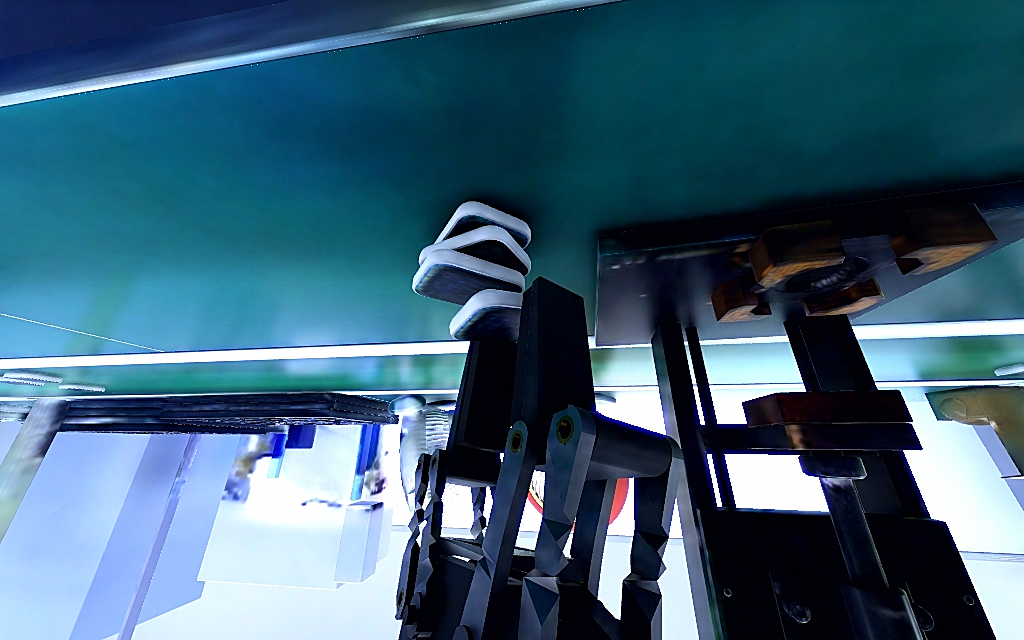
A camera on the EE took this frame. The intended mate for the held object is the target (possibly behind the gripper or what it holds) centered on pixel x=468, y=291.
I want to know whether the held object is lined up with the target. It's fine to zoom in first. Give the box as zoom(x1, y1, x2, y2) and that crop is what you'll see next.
zoom(370, 130, 670, 430)
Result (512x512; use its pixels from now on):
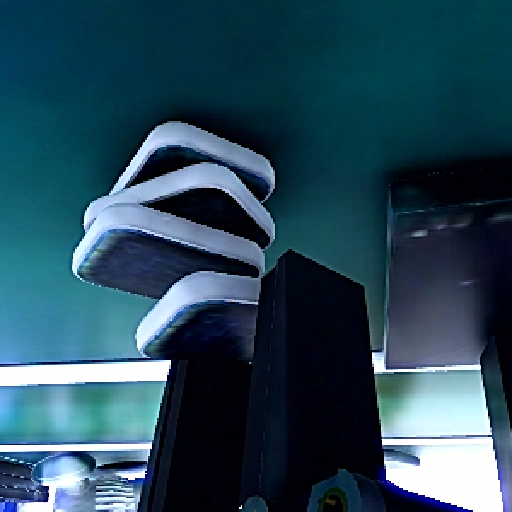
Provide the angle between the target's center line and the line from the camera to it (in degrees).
64
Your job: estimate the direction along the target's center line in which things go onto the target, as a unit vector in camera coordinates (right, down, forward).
[0.01, -0.93, 0.37]
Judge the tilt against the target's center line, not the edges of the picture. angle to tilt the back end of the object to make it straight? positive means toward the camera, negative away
-3°
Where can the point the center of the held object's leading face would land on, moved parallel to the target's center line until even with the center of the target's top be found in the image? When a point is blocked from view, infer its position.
[233, 274]
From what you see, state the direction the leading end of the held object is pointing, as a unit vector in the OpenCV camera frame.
[-0.17, -0.90, 0.39]
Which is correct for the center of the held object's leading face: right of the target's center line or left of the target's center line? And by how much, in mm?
18.2 mm right
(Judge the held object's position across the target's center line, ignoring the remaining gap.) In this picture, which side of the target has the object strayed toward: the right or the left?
It has strayed toward the right.
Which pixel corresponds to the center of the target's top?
[167, 275]
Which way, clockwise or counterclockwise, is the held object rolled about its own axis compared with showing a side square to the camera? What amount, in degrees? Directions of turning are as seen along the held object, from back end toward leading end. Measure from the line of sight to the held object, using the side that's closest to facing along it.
35° clockwise
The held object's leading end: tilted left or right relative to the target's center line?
Left
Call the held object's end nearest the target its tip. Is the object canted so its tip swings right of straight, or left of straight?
Left
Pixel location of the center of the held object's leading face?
[232, 301]
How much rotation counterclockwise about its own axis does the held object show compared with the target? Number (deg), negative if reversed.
-1
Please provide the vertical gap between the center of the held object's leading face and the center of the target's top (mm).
8.4
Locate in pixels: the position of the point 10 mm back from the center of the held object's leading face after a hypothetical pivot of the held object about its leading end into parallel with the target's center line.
[232, 336]
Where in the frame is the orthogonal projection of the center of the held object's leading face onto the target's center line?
[166, 302]
